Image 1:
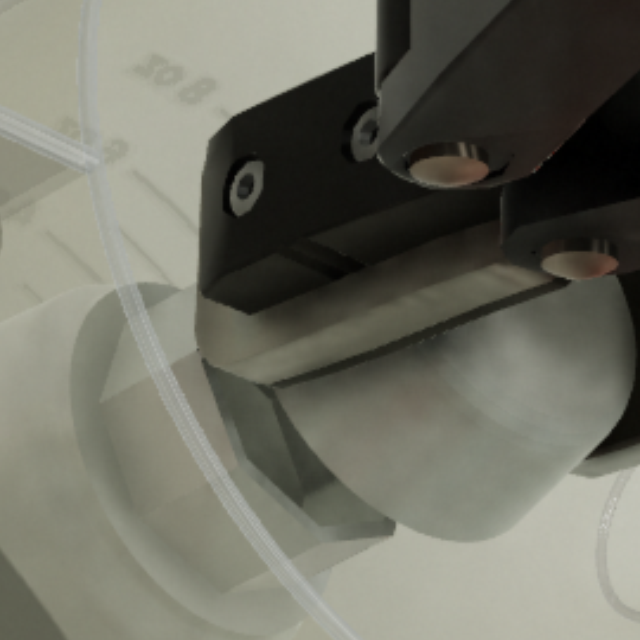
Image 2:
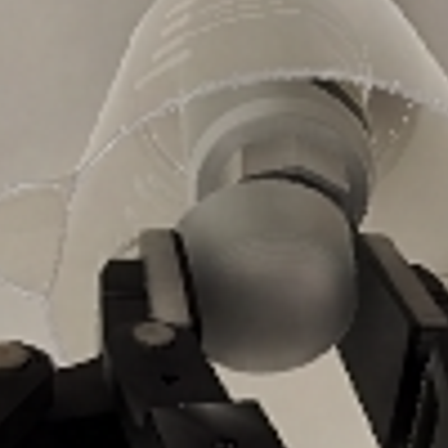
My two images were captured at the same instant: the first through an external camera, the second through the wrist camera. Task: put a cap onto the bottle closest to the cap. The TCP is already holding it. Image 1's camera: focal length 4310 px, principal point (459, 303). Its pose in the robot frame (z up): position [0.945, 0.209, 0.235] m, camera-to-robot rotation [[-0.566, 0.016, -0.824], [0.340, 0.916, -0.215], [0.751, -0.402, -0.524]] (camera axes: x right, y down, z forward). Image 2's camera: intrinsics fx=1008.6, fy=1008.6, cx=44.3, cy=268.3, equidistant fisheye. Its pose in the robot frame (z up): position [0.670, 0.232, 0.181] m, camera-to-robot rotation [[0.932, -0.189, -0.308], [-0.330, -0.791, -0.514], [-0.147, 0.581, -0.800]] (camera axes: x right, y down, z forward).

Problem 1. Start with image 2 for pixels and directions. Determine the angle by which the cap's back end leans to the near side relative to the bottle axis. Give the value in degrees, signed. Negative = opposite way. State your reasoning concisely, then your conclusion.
If it were straight, the cap would be seen about 35° from end-on
It's seen about 41° from end-on
Its back end leans 41 - 35 = 6° to the far side, so its leading end points to the near side
So: -6
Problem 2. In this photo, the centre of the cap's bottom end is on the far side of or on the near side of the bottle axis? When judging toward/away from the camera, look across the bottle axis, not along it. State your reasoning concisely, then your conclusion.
Image 2: leading end at (259, 256), bottle at (285, 231)
Image 1: leading end at (398, 371), bottle at (308, 402)
Let g be the gap along the axis, d the offset away from image 2's camera, and s the offset to the right in image 2
s ≈ -4.9 mm
In image 2 it looks 3.9 mm out along the axis: 0.55 g + 0.83 d + 0.02 s = 3.9
In image 1 it looks 7.8 mm out along the axis: 0.83 g + 0.22 d - 0.51 s = 7.8
Solving: g = 6.2 mm, d = 0.7 mm
So: Far side
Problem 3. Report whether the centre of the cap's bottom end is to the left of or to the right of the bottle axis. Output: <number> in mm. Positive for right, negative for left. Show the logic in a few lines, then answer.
Leading end at (259, 256), bottle at (285, 231)
Gap along the axis ≈ 6.2 mm
Pushed straight on, it lands at (258, 236)
Its miss has a component of 27.8 px left
Scale that way ≈ 5.72 px/mm
Offset = 27.8 / 5.72 = 4.9 mm
So: -4.9
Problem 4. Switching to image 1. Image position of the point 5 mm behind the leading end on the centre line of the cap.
(437, 341)
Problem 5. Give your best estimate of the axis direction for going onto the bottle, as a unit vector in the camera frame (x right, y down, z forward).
[-0.75, 0.40, 0.52]
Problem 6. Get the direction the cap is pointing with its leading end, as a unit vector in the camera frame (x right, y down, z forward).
[-0.66, 0.50, 0.56]
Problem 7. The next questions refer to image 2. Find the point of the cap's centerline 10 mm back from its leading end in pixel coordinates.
(267, 296)
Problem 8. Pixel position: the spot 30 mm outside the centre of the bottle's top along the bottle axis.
(295, 342)
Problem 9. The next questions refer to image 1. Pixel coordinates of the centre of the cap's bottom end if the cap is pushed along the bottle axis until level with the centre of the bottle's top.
(343, 400)
